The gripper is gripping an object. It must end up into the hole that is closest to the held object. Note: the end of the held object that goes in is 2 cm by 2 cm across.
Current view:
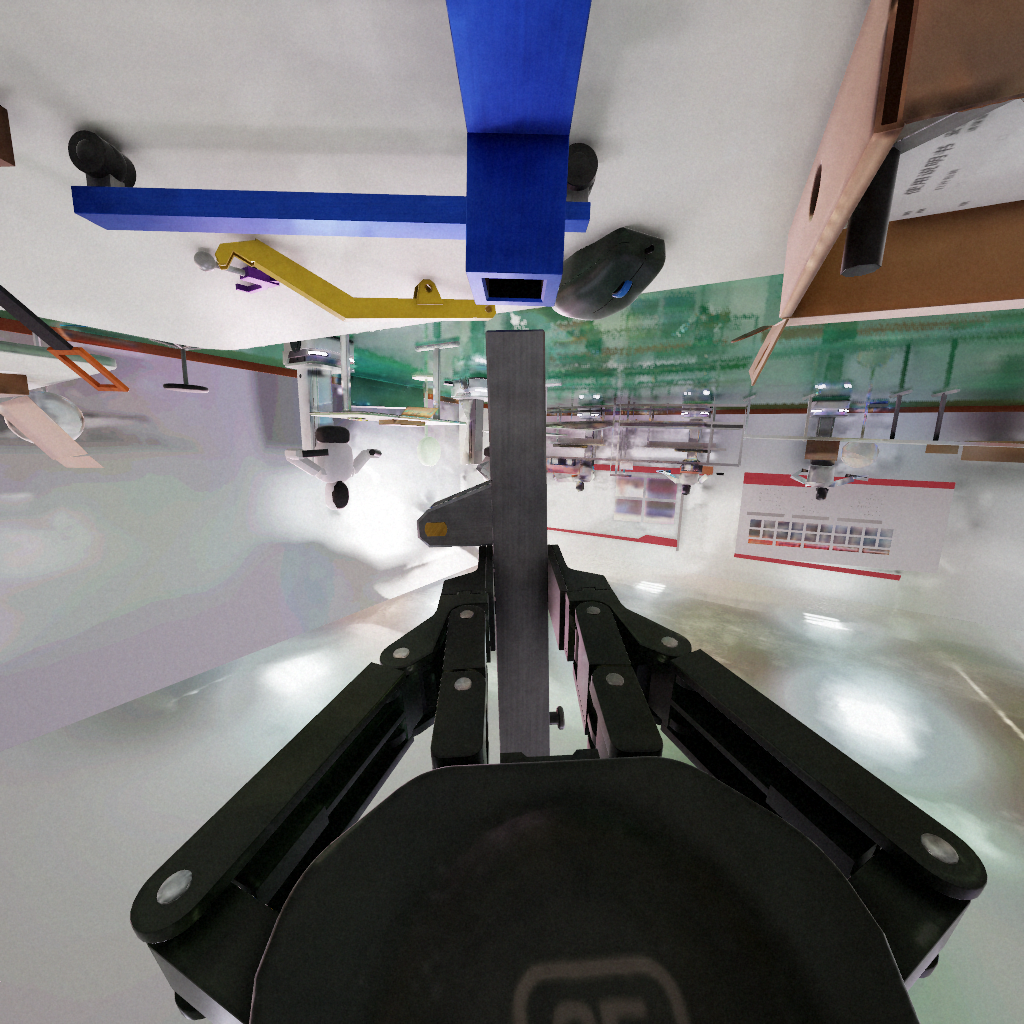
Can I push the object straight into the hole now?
Not yet. Swing the object's tail end 3° left, pivoting on its leading end. Twist it 3° counterclockwise, as seen from its tail end. Shift the object 7 mm away from the camera. Then guide it straight in.
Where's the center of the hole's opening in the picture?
(514, 290)
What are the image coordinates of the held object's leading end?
(514, 336)
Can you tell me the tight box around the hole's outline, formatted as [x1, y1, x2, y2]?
[482, 278, 545, 301]
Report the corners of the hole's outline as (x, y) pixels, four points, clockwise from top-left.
(482, 278), (545, 280), (541, 301), (487, 300)
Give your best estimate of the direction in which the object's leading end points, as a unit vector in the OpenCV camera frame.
[-0.03, -0.98, -0.17]
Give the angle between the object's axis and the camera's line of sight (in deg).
77°
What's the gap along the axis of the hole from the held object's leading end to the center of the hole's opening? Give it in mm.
18 mm
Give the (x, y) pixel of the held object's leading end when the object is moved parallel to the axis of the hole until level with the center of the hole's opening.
(515, 283)
